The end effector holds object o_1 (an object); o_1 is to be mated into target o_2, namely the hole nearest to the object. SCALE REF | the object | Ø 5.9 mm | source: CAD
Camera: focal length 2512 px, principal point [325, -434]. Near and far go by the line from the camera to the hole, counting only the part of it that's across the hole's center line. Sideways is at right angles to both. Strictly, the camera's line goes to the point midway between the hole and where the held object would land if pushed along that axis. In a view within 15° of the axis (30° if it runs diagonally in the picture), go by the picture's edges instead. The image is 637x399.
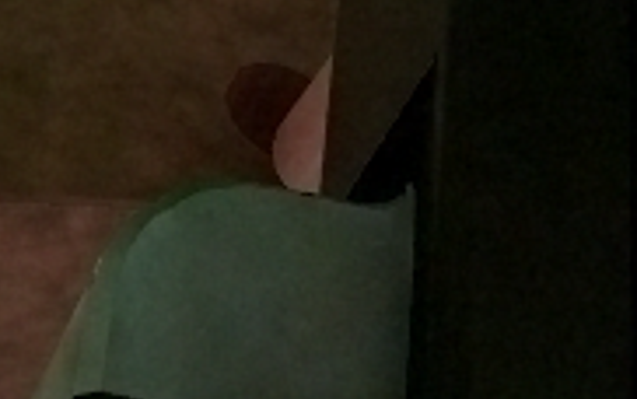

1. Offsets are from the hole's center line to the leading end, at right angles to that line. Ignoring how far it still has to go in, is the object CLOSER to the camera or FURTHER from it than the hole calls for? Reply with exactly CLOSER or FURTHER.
CLOSER

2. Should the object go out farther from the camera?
Yes

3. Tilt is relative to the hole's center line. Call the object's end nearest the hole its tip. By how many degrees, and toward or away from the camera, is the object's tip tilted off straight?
22.2 degrees, away from the camera.

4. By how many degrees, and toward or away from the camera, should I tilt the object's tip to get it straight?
22.2 degrees, toward the camera.

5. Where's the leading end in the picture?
[311, 163]

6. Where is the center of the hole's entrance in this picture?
[284, 112]

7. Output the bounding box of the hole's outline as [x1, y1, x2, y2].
[224, 63, 343, 164]

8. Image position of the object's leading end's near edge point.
[287, 200]

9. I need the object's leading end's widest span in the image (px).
95

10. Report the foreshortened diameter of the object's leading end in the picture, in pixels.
84

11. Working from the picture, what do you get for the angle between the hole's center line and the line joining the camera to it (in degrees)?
49.1

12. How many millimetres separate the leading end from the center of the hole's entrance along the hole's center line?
2 mm

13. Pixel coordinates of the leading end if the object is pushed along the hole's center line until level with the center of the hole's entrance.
[300, 180]
